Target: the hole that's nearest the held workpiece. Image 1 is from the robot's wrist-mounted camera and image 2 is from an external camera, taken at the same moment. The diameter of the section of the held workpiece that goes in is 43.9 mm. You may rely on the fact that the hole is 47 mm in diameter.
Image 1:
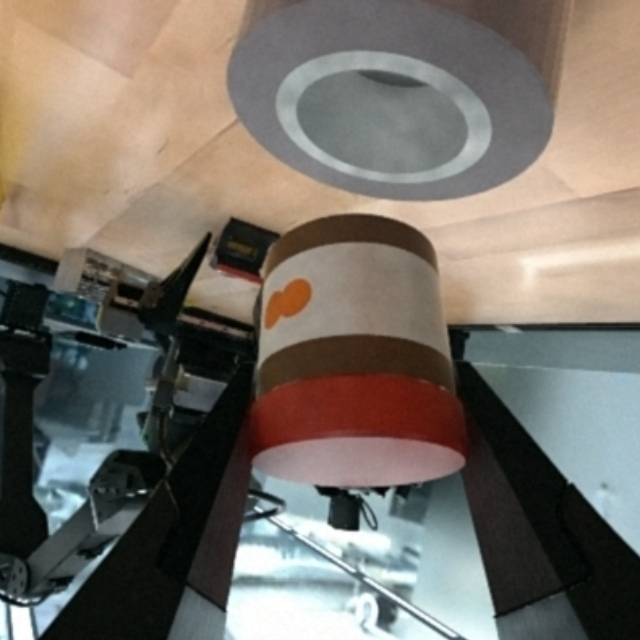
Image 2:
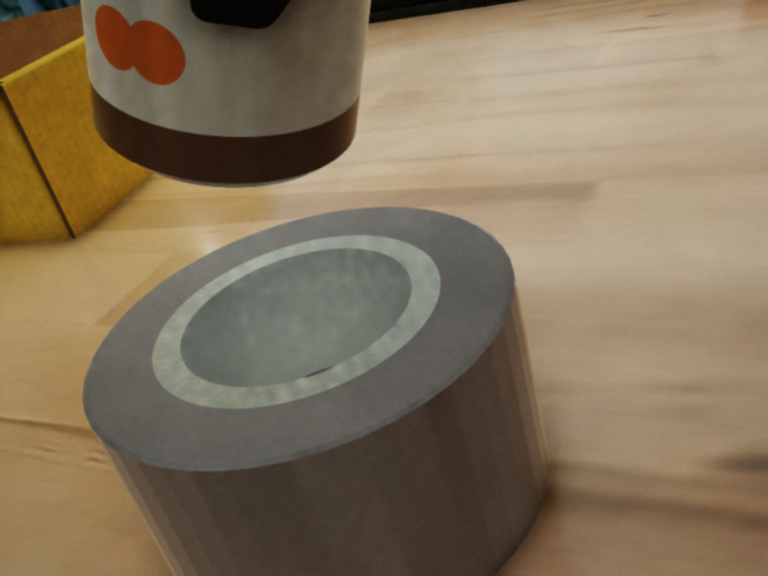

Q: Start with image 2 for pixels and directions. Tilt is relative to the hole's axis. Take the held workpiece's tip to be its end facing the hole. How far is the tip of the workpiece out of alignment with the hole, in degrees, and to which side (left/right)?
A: 18 degrees, left
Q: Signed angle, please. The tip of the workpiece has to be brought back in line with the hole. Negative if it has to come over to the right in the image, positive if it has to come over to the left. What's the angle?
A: -18°
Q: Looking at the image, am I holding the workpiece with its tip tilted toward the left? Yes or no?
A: Yes
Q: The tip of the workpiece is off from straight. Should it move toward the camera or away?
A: toward
